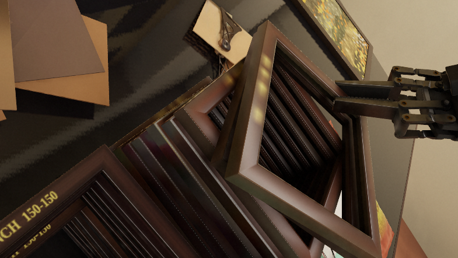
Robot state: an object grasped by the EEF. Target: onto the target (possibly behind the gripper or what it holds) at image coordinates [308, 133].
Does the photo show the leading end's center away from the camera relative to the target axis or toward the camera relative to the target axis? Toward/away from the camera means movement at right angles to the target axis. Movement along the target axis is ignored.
Toward
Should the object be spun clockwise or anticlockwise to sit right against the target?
clockwise
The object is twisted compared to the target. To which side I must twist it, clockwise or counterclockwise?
Clockwise
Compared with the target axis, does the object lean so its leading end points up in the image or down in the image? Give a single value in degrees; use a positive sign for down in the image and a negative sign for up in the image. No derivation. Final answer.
0
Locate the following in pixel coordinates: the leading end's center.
(309, 138)
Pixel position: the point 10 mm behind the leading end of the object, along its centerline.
(318, 135)
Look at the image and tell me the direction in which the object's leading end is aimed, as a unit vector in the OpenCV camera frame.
[-0.70, 0.41, 0.59]
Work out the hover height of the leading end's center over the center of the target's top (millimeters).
5.3
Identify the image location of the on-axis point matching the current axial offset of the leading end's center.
(312, 131)
